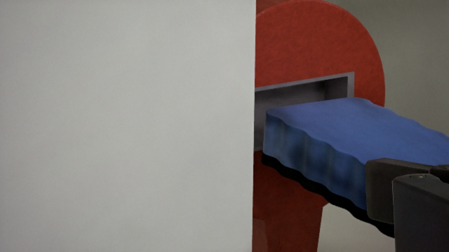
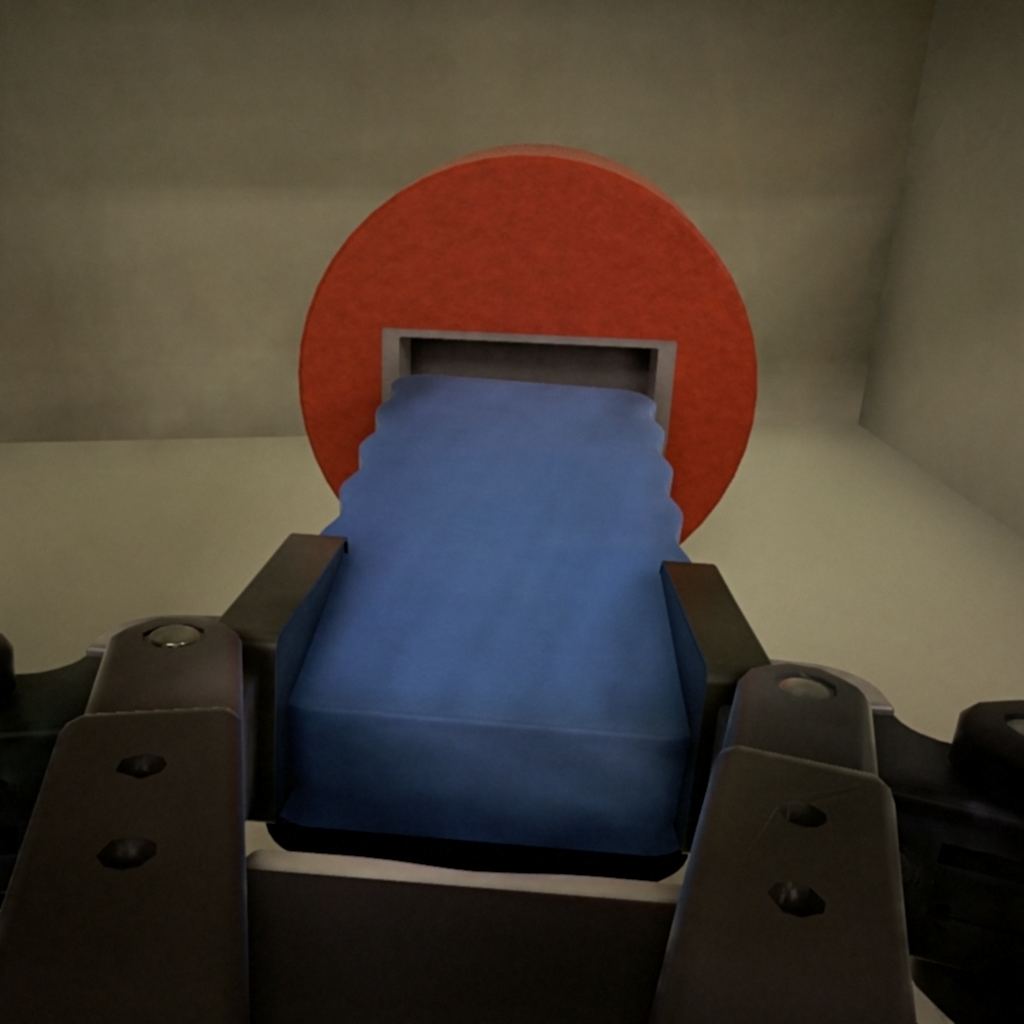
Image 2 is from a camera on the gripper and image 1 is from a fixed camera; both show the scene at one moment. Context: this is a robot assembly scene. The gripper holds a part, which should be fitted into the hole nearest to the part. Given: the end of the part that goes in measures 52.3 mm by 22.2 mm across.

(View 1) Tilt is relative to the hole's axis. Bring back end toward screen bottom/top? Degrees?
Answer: Toward screen top, 2.9°
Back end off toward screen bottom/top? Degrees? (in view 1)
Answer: Toward screen bottom, 2.9°
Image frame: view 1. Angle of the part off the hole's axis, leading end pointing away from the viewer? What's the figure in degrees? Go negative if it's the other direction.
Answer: -1.8
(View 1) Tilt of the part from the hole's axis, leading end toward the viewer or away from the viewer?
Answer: Toward
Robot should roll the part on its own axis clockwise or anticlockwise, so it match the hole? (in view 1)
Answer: anticlockwise
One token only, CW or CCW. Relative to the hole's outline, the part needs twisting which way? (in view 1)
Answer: CCW
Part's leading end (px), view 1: [306, 127]
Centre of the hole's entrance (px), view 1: [295, 112]
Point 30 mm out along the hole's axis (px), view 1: [338, 129]
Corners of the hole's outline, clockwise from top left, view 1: [242, 93], [347, 76], [346, 129], [242, 150]
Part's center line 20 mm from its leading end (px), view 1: [335, 141]
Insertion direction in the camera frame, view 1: [-0.53, -0.24, 0.81]
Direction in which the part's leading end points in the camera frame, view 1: [-0.53, -0.30, 0.79]
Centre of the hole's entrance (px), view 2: [525, 398]
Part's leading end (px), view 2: [519, 430]
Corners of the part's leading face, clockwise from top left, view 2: [411, 371], [634, 388], [622, 487], [409, 471]
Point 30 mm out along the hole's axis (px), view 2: [518, 447]
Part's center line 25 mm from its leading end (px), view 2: [513, 483]
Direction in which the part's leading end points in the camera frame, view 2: [0.05, -0.46, 0.89]
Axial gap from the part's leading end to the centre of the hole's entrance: 9.0 mm
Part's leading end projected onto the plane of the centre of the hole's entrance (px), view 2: [521, 417]
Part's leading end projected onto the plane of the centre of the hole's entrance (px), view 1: [294, 122]
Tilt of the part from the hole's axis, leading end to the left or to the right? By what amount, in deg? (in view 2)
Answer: 0.6 degrees left
